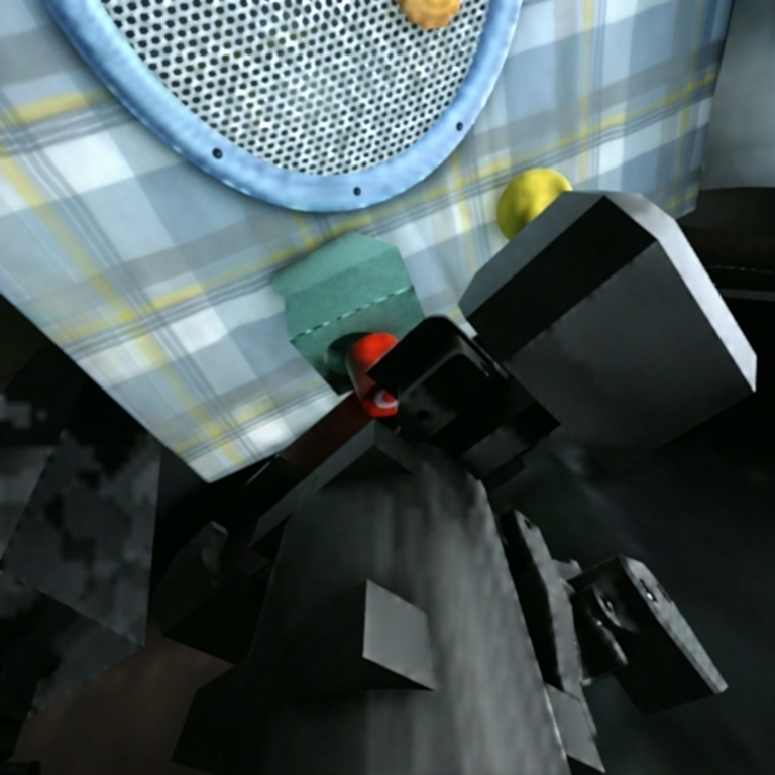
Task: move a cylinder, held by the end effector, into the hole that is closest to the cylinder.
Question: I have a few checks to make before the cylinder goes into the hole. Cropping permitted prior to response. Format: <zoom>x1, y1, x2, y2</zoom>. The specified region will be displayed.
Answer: <zoom>300, 260, 450, 410</zoom>
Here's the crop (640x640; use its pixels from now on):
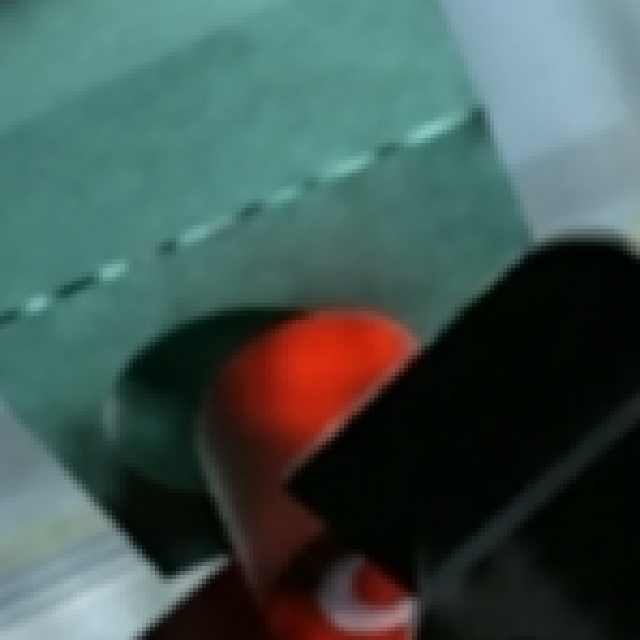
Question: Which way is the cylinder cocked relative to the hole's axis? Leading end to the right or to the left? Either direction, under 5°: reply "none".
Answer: left
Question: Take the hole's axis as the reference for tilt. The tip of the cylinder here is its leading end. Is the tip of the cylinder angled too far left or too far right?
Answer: Too far left
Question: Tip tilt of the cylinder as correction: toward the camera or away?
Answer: As correction, the tip should be tilted 2° toward the camera.
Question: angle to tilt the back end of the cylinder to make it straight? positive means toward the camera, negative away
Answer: -2°
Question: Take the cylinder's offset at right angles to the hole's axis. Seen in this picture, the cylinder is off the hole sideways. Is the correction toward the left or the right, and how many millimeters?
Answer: Toward the left, 8 mm
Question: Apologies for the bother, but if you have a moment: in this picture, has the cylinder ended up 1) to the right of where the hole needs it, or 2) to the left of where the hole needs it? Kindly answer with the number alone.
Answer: 1
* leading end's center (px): (312, 406)
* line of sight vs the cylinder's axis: 47°
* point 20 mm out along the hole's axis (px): (270, 535)
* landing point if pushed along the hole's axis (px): (308, 393)
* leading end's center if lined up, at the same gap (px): (243, 419)
